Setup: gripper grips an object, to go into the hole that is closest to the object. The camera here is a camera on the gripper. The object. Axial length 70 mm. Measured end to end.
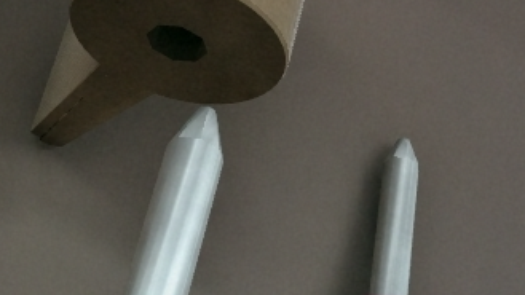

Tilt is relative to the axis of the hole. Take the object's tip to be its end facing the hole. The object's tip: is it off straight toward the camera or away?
Away, by 5°.
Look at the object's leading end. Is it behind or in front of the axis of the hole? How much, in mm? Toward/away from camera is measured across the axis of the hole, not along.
0 mm
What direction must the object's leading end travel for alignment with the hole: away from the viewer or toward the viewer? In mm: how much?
0 mm
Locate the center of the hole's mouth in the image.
x=177, y=43
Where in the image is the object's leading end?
x=207, y=110
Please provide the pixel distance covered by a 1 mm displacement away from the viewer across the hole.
4.0
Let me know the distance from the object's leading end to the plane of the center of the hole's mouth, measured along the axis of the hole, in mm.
8 mm
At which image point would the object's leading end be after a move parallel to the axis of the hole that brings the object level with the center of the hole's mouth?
x=221, y=57
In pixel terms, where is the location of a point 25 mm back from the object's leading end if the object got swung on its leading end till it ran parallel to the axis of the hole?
x=160, y=282
